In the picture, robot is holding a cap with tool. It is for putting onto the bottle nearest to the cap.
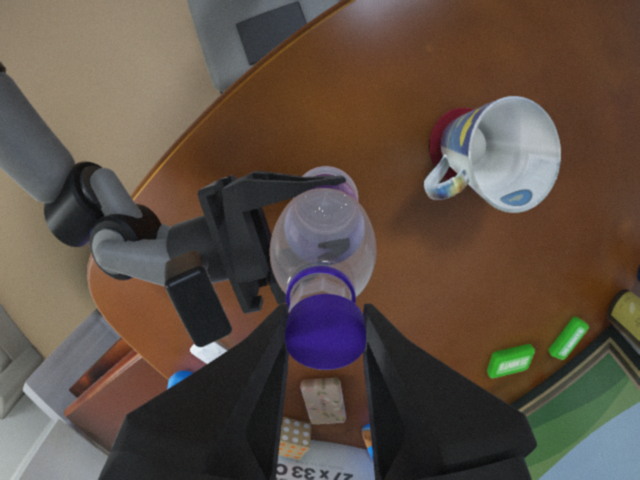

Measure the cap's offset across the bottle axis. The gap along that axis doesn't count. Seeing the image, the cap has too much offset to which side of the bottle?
The right
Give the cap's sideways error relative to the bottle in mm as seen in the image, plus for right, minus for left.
+2.3 mm
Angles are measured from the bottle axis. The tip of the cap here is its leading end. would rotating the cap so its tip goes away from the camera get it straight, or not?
yes
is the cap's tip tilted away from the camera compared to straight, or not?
no
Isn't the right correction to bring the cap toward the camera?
Yes
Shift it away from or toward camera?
Toward
